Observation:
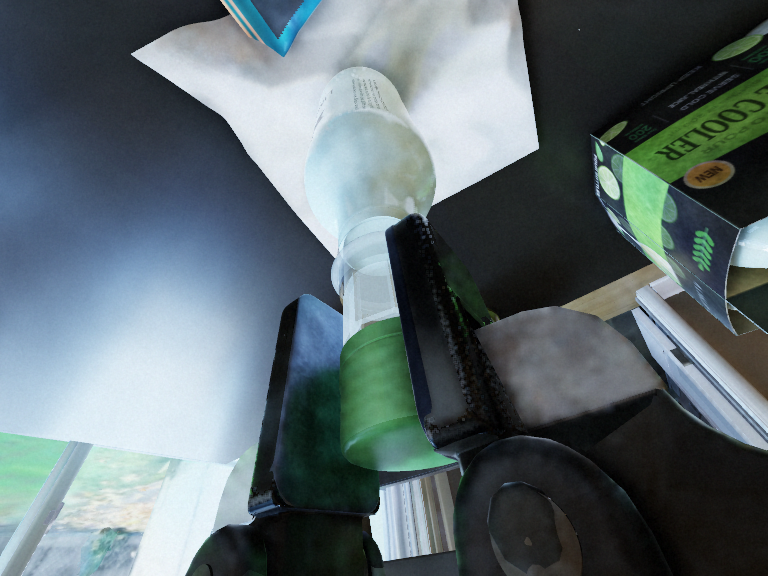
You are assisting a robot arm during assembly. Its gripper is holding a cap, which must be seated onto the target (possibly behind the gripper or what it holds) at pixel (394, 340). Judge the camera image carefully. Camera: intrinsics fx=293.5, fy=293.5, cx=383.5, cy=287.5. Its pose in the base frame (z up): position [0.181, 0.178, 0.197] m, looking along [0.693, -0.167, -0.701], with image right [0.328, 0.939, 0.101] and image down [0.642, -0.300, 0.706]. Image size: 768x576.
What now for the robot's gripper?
Move the cap 1.6 mm left and 1.7 mm toward the camera. Then push it straight on.
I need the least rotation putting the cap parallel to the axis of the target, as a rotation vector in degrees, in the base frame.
[0, 1, 0]
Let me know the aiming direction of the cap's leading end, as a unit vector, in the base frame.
[0.02, 0.01, -1.00]
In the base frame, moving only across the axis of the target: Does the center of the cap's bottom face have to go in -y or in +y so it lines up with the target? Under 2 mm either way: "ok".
ok
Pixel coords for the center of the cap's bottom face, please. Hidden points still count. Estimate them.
(404, 356)
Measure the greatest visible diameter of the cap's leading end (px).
130 px
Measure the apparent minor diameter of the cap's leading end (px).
71 px
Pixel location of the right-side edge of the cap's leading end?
(469, 346)
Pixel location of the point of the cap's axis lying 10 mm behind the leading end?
(412, 405)
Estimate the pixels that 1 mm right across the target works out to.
4.9
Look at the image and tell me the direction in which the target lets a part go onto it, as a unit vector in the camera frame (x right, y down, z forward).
[-0.10, -0.71, 0.70]
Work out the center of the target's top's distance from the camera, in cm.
6.1 cm
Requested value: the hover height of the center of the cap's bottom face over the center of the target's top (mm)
2.9 mm
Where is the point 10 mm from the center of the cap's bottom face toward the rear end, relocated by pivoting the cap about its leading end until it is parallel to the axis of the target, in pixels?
(413, 405)
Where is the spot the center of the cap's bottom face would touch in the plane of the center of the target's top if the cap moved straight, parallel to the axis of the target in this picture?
(402, 344)
